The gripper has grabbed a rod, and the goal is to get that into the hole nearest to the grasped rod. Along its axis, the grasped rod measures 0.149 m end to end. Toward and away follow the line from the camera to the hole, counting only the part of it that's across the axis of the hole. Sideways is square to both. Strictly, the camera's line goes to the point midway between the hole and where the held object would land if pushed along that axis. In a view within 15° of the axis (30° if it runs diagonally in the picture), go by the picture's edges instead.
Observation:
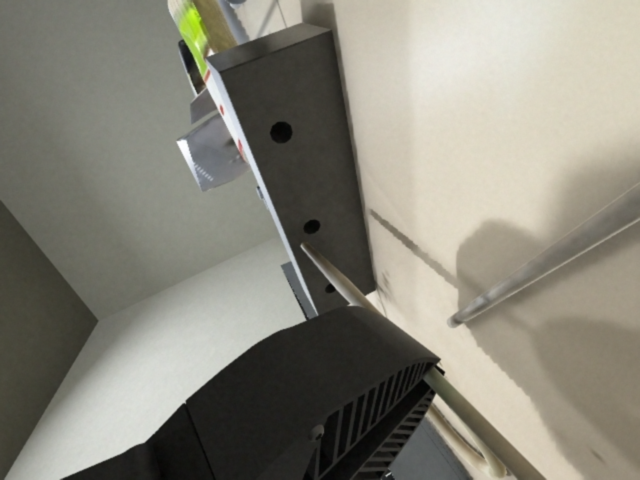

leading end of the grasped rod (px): [304, 245]
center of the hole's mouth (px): [312, 227]
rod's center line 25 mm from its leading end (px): [328, 270]
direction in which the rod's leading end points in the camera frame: [-0.47, -0.44, 0.77]
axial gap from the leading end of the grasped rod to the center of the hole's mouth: 3.6 mm
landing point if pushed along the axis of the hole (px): [301, 240]
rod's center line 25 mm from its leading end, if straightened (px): [325, 277]
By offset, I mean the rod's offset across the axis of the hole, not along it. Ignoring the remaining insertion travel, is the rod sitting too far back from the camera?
Yes.
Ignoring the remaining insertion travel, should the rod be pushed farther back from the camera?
No.
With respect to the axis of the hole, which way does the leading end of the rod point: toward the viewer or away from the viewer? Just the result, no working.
away
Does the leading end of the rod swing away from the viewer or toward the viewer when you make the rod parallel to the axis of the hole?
toward
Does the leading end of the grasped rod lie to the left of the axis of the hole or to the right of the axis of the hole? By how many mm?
left, 8.3 mm
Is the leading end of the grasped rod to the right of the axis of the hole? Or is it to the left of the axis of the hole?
left
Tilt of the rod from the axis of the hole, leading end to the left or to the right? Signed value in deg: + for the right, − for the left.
-7
